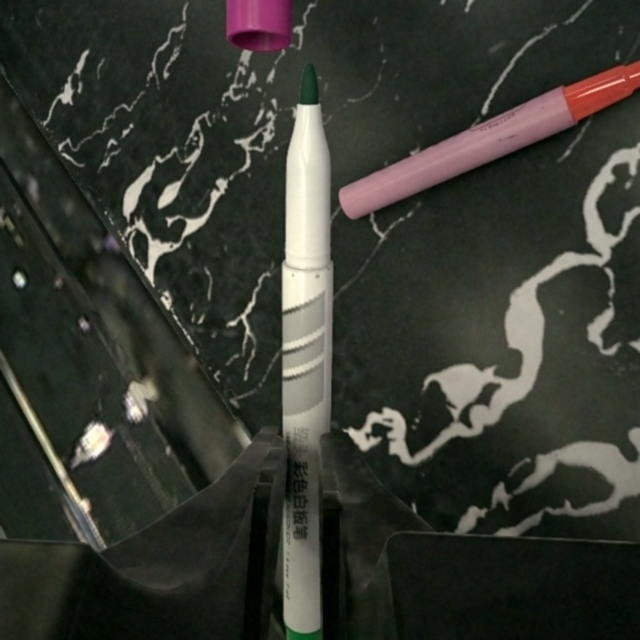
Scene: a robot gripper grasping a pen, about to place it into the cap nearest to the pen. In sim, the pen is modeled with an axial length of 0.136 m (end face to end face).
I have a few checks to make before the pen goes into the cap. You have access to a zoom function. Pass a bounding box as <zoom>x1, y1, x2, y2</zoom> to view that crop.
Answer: <zoom>190, 20, 440, 270</zoom>
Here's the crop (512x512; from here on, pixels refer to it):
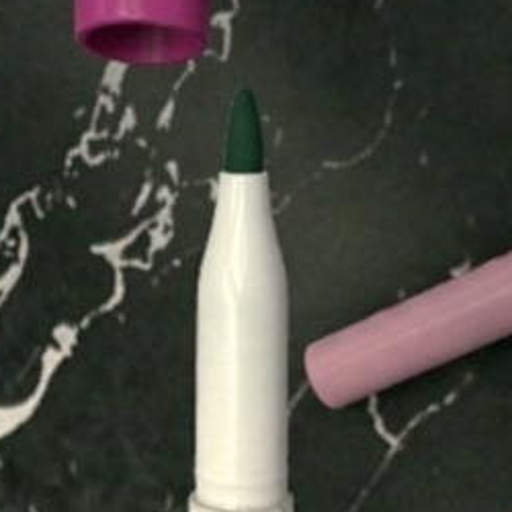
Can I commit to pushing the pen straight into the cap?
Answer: Not yet. Swing the pen's rear end 19 degrees toward the camera, pivoting on its leading end. Move the pen 8.5 mm left and 3.4 mm toward the camera. Then push it straight in.
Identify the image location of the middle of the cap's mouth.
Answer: (142, 43)
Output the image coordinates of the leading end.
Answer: (244, 87)
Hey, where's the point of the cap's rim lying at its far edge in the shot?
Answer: (143, 62)
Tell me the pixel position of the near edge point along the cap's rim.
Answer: (140, 23)
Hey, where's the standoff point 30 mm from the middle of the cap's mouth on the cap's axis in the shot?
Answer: (137, 415)
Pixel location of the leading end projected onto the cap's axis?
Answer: (141, 70)
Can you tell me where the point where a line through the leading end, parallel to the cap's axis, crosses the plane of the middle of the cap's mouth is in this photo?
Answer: (244, 61)
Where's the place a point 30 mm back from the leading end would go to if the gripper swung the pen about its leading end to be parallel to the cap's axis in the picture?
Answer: (238, 446)
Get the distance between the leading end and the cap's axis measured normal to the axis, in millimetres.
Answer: 9.2 mm
